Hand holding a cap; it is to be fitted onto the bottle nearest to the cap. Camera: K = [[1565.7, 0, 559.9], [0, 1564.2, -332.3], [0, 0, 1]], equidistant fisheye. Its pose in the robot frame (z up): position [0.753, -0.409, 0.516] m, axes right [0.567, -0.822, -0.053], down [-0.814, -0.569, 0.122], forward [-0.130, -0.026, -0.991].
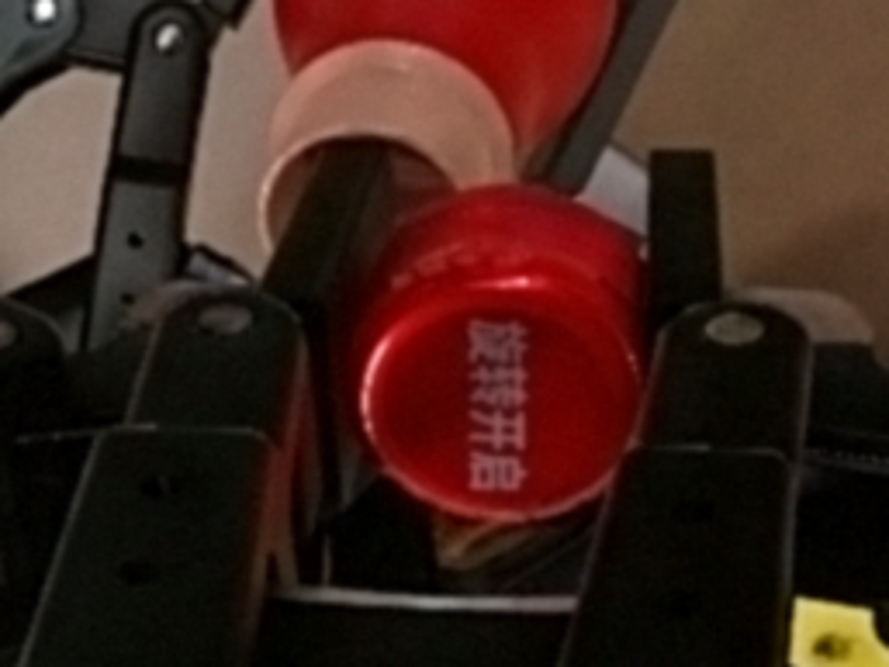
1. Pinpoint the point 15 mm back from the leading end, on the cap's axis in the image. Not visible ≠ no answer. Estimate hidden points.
[500, 383]

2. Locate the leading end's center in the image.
[511, 308]

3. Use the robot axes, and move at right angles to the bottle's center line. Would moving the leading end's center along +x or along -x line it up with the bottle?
-x

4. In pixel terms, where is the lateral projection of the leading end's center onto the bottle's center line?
[344, 283]

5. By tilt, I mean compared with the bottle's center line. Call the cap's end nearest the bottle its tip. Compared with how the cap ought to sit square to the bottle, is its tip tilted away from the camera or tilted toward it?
Away from the camera

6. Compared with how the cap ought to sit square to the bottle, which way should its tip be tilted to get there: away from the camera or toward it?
Toward it

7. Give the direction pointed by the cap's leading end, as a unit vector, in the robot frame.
[-0.05, -0.02, -1.00]

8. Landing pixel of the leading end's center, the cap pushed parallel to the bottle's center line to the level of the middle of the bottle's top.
[521, 248]

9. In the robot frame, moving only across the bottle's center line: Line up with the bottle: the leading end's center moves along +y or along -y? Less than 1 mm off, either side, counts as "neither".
+y

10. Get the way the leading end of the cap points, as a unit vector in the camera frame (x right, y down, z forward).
[0.03, -0.07, 1.00]

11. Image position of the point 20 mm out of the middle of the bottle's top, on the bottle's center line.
[330, 320]

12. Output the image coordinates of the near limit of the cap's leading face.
[546, 184]

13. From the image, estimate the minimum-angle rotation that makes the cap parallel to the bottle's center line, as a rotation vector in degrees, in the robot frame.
[1, -3, 0]

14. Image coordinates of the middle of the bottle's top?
[365, 226]
